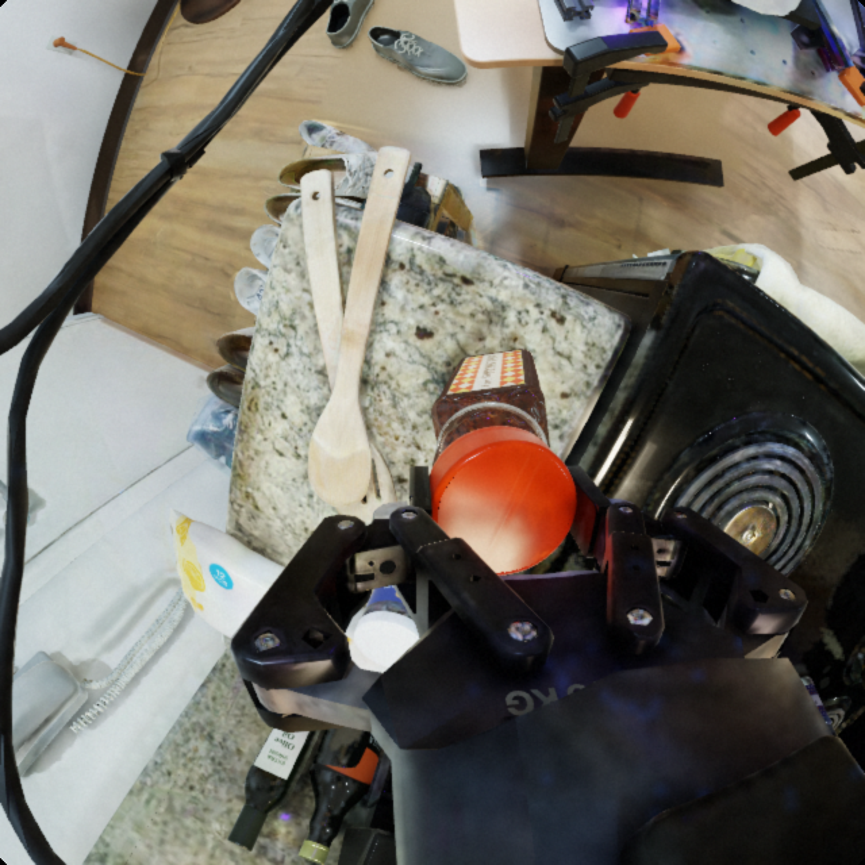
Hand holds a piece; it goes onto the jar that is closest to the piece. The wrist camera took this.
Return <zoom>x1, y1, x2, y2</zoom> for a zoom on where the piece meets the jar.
<zoom>360, 340, 630, 610</zoom>
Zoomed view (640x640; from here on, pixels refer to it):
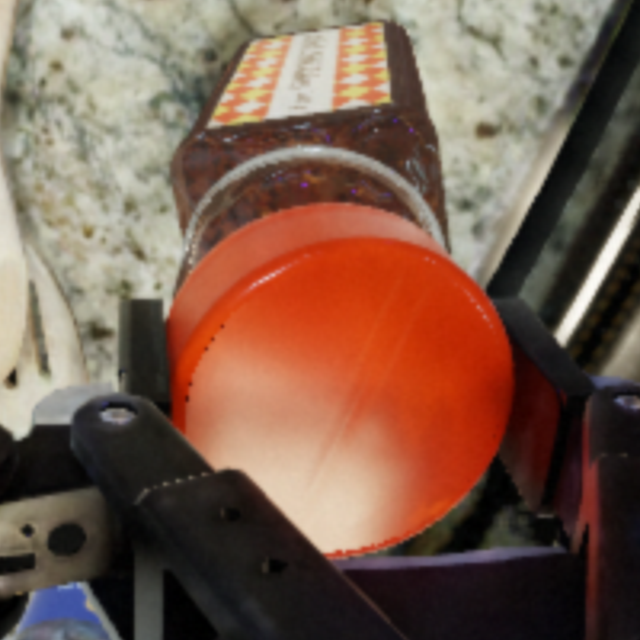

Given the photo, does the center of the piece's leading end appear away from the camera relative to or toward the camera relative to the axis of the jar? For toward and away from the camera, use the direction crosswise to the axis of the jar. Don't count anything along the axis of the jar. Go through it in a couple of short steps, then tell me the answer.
Leading end at [321, 359], jar at [307, 323]
Gap along the axis ≈ 10.9 mm
Pushed straight on, it lands at [324, 329]
Its miss has a component of 4.8 px away from the camera
Scale that way ≈ 4.88 px/mm
Offset = 4.8 / 4.88 = 1.0 mm
Final answer: Away

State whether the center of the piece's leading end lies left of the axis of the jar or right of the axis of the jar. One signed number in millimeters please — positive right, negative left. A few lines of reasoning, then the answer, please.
Leading end at [321, 359], jar at [307, 323]
Gap along the axis ≈ 10.9 mm
Pushed straight on, it lands at [324, 329]
Its miss has a component of 17.3 px right
Scale that way ≈ 5.47 px/mm
Offset = 17.3 / 5.47 = 3.2 mm
Final answer: 3.2

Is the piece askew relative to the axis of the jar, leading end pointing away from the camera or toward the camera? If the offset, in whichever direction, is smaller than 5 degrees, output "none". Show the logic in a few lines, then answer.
Leading end at [321, 359]
20 mm back along its center line: [346, 410]
If it were straight, that would be at [314, 421]
The difference has a component of 12.8 px toward the camera
At about 5.46 px/mm, that's 12.8 / 5.46 = 2.3 mm
Its tail end leans asin(2.3 / 20) = 7° that way, so its leading end points away from the camera
Final answer: Away

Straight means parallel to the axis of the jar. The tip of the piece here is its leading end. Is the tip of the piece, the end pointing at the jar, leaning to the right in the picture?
No

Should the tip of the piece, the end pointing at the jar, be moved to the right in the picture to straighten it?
Yes

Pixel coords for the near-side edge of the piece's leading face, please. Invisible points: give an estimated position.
[334, 199]

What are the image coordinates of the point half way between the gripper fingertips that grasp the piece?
[320, 343]

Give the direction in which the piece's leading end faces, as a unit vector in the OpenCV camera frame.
[-0.06, -0.26, 0.96]

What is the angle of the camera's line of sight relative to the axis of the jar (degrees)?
27 degrees

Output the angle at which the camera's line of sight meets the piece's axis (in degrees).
26 degrees

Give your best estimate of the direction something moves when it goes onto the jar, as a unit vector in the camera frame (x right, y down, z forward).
[0.18, -0.36, 0.91]

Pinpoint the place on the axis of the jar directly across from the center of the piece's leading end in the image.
[303, 352]
